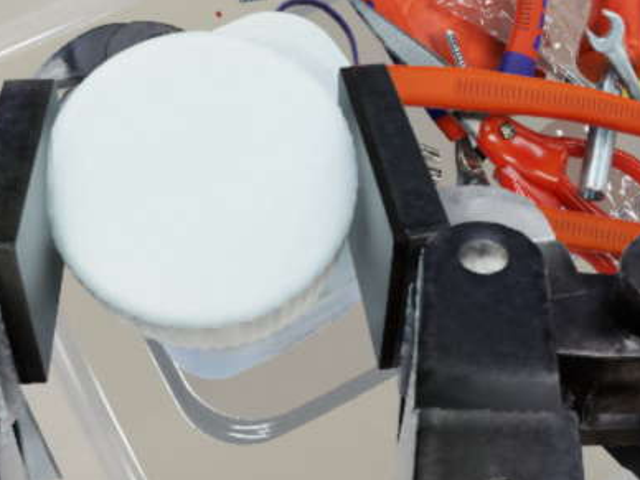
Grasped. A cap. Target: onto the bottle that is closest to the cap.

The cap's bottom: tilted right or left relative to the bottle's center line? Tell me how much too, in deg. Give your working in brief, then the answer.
Bottom at [206, 212]
20 mm back along its center line: [197, 170]
If it were straight, that would be at [207, 168]
The difference has a component of 10.4 px left
At about 8.11 px/mm, that's 10.4 / 8.11 = 1.3 mm
Its top leans asin(1.3 / 20) = 4° that way, so its bottom points right
Answer: right, 4°
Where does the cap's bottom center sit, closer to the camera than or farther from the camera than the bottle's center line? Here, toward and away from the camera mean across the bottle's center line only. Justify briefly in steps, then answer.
Bottom at [206, 212], bottle at [258, 111]
Gap along the axis ≈ 8.4 mm
Pushed straight on, it lands at [205, 227]
Its miss has a component of 121.4 px closer to the camera
Scale that way ≈ 5.91 px/mm
Offset = 121.4 / 5.91 = 20.5 mm
Answer: closer
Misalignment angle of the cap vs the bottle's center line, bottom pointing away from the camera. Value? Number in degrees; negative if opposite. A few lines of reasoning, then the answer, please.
If it were straight, the cap would be seen about 16° from end-on
It's seen about 15° from end-on
Its top leans 16 - 15 = 1° closer to the camera, so its bottom points farther from the camera
Answer: 1
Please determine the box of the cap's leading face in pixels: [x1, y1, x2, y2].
[68, 85, 347, 349]
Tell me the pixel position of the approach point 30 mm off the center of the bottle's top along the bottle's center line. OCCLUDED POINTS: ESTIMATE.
[273, 23]
